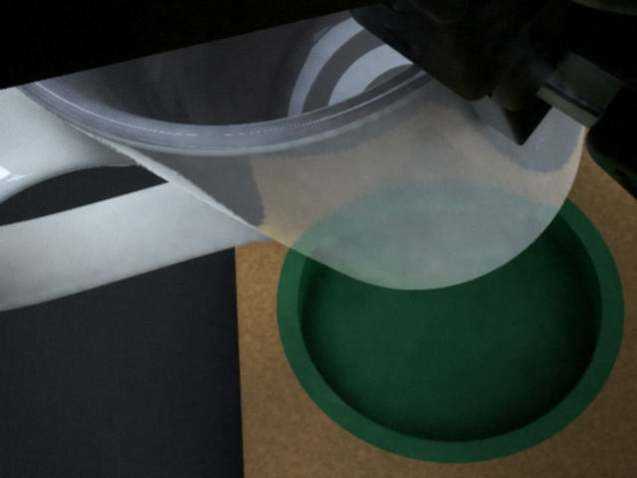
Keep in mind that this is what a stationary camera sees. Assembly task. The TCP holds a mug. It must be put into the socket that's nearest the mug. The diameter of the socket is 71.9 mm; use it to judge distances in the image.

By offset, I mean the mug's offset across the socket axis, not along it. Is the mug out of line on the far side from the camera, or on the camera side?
On the far side from the camera, 16.8 mm.

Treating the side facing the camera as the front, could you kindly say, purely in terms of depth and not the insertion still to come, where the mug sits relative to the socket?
Behind it

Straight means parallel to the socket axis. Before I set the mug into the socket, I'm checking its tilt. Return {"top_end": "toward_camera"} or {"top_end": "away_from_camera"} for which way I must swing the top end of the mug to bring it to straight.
{"top_end": "away_from_camera"}

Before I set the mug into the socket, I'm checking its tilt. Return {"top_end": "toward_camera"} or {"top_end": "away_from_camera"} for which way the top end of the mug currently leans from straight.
{"top_end": "toward_camera"}

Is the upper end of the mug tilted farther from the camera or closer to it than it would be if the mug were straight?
closer

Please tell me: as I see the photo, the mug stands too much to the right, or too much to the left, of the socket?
Too much to the left

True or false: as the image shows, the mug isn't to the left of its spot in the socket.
False

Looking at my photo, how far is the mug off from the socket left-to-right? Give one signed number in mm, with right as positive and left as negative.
-7.8 mm

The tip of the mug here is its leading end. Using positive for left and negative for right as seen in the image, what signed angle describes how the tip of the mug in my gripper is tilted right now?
-9°
